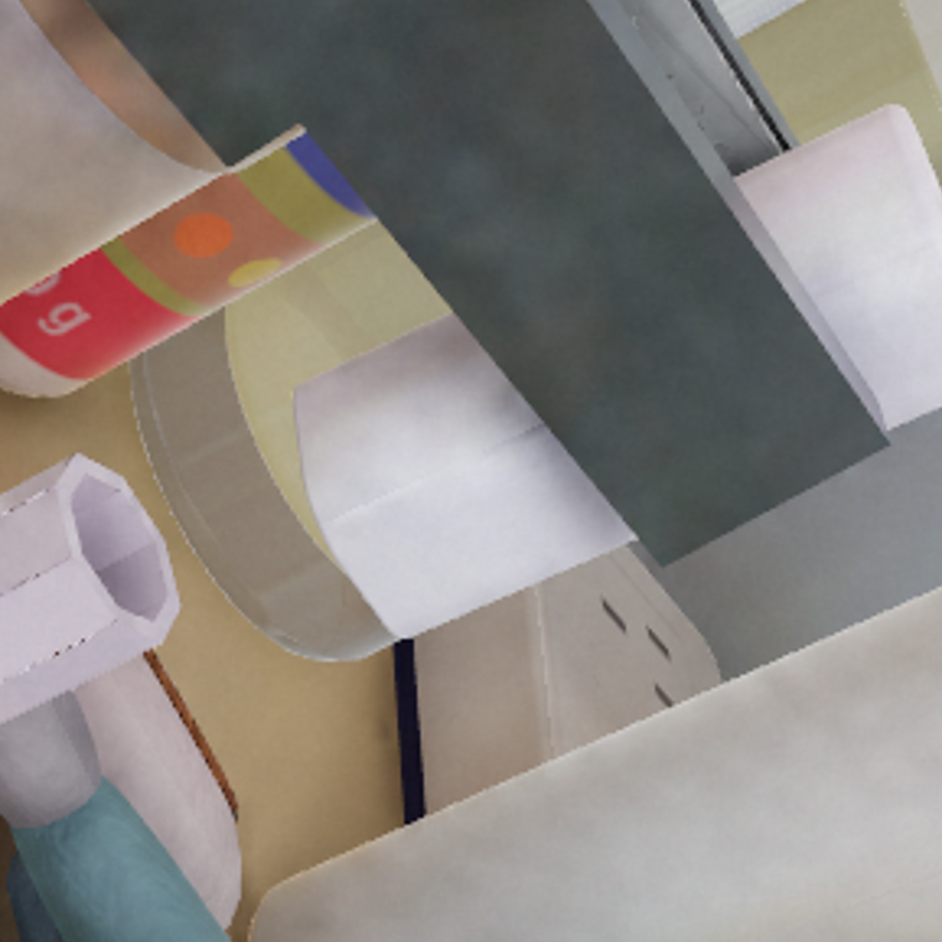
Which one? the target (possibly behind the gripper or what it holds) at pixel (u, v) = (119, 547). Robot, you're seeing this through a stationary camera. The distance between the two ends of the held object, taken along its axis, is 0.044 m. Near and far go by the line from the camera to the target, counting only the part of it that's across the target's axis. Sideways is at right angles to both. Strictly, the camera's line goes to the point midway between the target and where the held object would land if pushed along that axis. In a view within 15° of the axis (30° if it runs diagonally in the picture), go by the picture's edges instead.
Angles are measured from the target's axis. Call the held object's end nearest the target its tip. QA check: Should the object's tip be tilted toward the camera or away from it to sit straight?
The tip should be tilted 7° away from the camera.

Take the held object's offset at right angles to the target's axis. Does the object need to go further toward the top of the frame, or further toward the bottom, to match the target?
Further toward the top

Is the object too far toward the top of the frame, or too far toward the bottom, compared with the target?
Too far toward the bottom

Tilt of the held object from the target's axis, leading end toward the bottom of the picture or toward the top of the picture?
Up

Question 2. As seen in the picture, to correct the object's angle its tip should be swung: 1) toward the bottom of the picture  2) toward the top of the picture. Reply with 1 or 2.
1
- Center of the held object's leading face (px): (349, 514)
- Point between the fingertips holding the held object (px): (731, 344)
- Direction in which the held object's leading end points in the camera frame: [-0.89, 0.34, 0.31]
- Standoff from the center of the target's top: 16.3 mm
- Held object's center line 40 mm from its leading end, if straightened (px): (886, 240)
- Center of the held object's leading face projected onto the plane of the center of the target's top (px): (157, 611)
